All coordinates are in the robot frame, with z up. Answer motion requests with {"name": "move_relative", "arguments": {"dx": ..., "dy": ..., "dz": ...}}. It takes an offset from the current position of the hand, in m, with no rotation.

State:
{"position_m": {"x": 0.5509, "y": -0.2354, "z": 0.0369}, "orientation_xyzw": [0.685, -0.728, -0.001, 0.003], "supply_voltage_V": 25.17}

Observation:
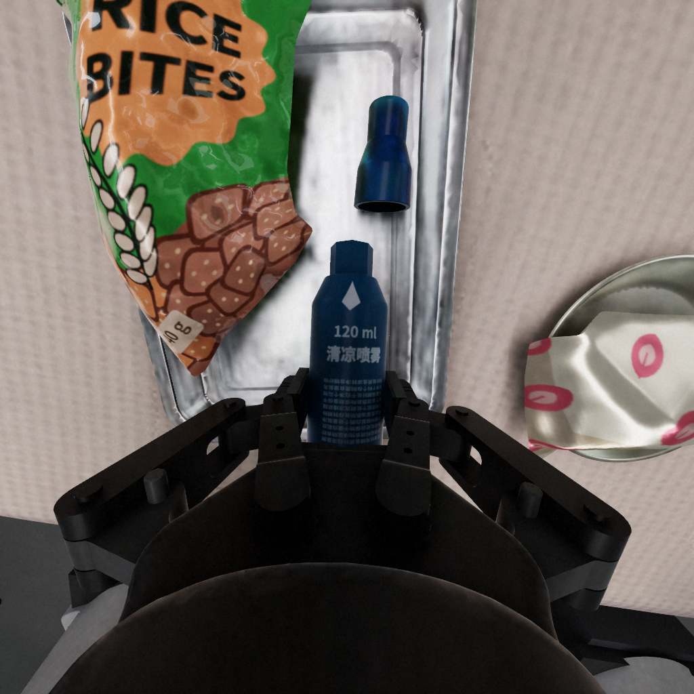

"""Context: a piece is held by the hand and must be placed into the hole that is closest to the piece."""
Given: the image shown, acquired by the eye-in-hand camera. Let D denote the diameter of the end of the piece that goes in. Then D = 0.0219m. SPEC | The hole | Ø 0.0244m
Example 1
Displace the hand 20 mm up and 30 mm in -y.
{"name": "move_relative", "arguments": {"dx": 0.0000, "dy": -0.0300, "dz": 0.0200}}
